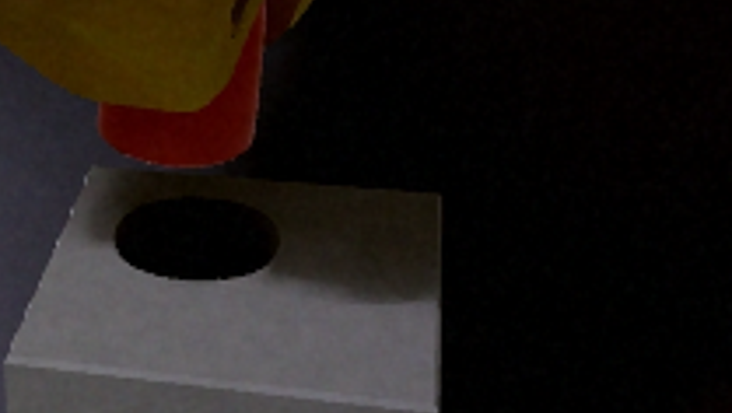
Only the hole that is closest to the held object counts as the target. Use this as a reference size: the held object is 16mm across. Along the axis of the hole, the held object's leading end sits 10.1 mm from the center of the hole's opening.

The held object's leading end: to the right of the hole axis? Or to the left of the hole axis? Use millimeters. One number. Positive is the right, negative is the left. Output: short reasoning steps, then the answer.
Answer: Leading end at (174, 132), hole at (196, 237)
Gap along the axis ≈ 10.1 mm
Pushed straight in, it lands at (170, 220)
Its miss has a component of 27.0 px to the left
Scale that way ≈ 9.44 px/mm
Offset = 27.0 / 9.44 = 2.9 mm
Final answer: -2.9
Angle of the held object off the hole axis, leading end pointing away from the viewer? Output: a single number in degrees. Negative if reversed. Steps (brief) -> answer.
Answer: If it were straight, the held object would be seen about 65° from end-on
It's seen about 64° from end-on
Its tail end leans 65 - 64 = 1° toward the viewer, so its leading end points away from the viewer
Final answer: 1
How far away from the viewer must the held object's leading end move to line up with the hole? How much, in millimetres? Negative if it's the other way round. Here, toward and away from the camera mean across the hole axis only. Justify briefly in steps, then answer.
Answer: Leading end at (174, 132), hole at (196, 237)
Gap along the axis ≈ 10.1 mm
Pushed straight in, it lands at (170, 220)
Its miss has a component of 16.2 px away from the viewer
Scale that way ≈ 4.71 px/mm
Offset = 16.2 / 4.71 = 3.4 mm
Final answer: -3.4
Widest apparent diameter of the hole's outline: 166 px
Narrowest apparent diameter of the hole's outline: 83 px
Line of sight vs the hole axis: 60°
